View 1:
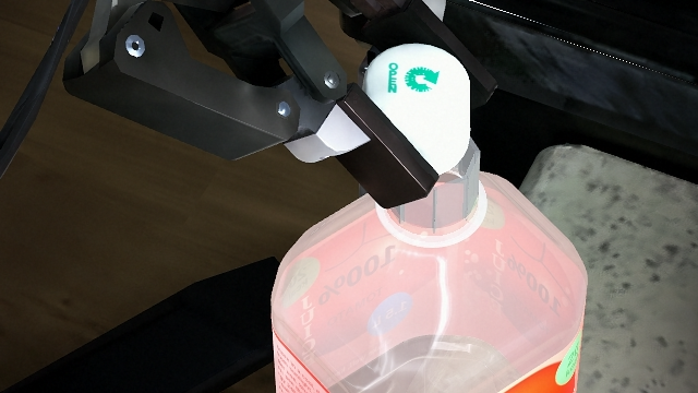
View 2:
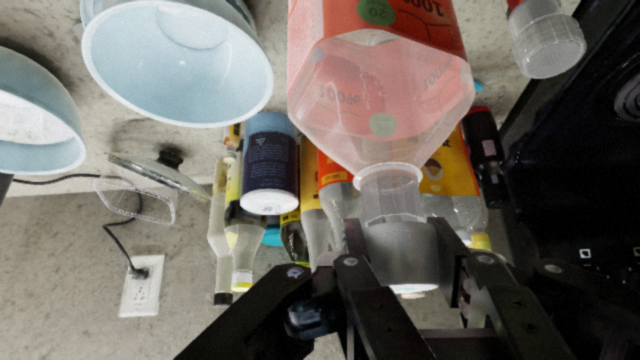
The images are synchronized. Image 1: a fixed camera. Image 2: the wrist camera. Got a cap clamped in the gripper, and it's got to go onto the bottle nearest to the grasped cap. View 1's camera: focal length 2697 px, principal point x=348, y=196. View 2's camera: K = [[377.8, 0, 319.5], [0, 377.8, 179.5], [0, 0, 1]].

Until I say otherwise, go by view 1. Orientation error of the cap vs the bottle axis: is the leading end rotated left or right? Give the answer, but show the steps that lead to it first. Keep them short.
Leading end at x=412, y=134
20 mm back along its center line: x=416, y=89
If it were straight, that would be at x=413, y=88
The difference has a component of 3.4 px right
At about 3.6 px/mm, that's 3.4 / 3.6 = 0.9 mm
Its rear end leans asin(0.9 / 20) = 3° that way, so its leading end points left
Final answer: left
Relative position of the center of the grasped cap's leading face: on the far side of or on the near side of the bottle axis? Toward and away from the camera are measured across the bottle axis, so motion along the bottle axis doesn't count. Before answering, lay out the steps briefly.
View 1: leading end at x=412, y=134, bottle at x=432, y=153
View 2: leading end at x=395, y=231, bottle at x=393, y=224
Let g be the gap along the axis, d the offset away from view 1's camera, and s the offset to the right in view 1
s ≈ -5.9 mm
In view 1 it looks 5.3 mm out along the axis: 0.64 g + 0.77 d = 5.3
In view 2 it looks 3.3 mm out along the axis: 0.95 g - 0.08 d + 0.31 s = 3.3
Solving: g = 5.6 mm, d = 2.2 mm
Final answer: far side
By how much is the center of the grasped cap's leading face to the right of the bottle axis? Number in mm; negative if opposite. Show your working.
Leading end at x=412, y=134, bottle at x=432, y=153
Gap along the axis ≈ 5.7 mm
Pushed straight on, it lands at x=412, y=147
Its miss has a component of 20.6 px left
Scale that way ≈ 3.51 px/mm
Offset = 20.6 / 3.51 = 5.9 mm
Final answer: -5.9
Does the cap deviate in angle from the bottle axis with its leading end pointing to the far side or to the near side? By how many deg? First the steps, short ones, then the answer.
Leading end at x=412, y=134
20 mm back along its center line: x=416, y=89
If it were straight, that would be at x=413, y=88
The difference has a component of 1.5 px to the near side
At about 2.73 px/mm, that's 1.5 / 2.73 = 0.5 mm
Its rear end leans asin(0.5 / 20) = 1° that way, so its leading end points to the far side
Final answer: far side, 1°
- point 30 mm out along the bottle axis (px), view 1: x=434, y=84
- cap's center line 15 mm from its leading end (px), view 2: x=399, y=267
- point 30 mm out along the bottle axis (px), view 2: x=402, y=293
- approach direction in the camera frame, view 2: [-0.04, -0.90, 0.44]
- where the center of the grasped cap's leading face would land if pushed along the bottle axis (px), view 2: x=394, y=219
